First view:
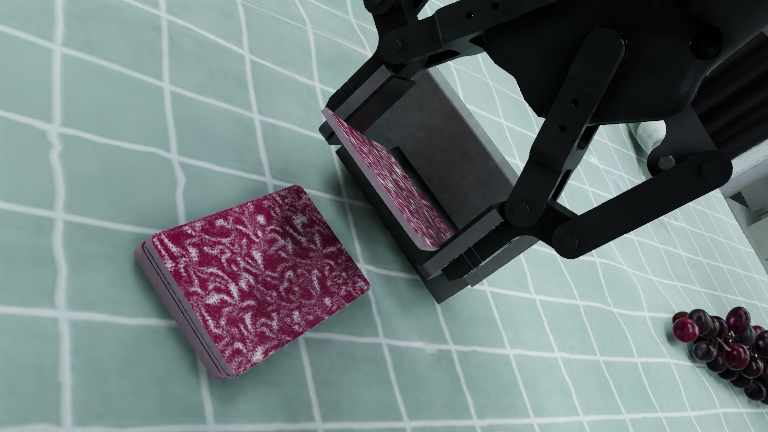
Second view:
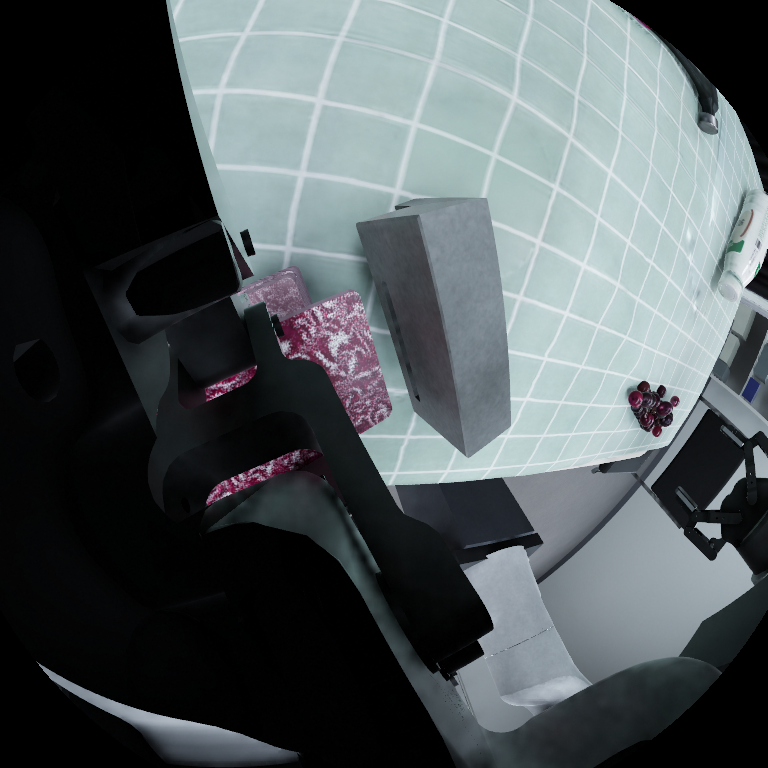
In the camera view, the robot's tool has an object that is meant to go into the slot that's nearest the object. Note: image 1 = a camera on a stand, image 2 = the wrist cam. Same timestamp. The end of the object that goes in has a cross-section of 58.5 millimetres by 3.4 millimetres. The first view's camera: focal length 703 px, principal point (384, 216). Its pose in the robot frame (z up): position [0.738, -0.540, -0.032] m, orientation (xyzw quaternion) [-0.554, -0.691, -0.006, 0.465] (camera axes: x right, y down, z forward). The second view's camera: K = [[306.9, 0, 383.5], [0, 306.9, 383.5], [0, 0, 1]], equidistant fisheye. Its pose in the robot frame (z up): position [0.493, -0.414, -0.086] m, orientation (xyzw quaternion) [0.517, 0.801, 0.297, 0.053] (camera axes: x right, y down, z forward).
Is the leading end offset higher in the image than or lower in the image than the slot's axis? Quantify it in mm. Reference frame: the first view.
higher, 2.4 mm
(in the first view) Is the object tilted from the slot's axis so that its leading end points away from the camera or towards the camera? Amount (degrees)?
away, 8°
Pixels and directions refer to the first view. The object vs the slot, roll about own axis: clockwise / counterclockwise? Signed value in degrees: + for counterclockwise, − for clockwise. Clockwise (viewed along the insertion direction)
3
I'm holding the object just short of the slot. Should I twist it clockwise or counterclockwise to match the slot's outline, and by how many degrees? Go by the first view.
Clockwise, 3 degrees.
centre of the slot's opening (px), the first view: (430, 199)
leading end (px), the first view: (421, 197)
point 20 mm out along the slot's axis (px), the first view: (418, 203)
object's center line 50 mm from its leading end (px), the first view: (396, 186)
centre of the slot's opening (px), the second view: (402, 346)
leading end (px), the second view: (376, 354)
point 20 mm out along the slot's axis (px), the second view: (361, 368)
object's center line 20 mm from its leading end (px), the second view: (335, 377)
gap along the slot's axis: 12.2 mm
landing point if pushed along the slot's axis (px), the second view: (401, 341)
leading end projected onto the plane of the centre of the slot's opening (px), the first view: (428, 194)
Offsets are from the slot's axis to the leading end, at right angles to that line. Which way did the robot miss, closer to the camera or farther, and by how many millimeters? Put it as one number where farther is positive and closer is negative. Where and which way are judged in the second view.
-1.6 mm
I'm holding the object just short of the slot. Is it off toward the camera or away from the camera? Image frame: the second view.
It's off toward the camera.
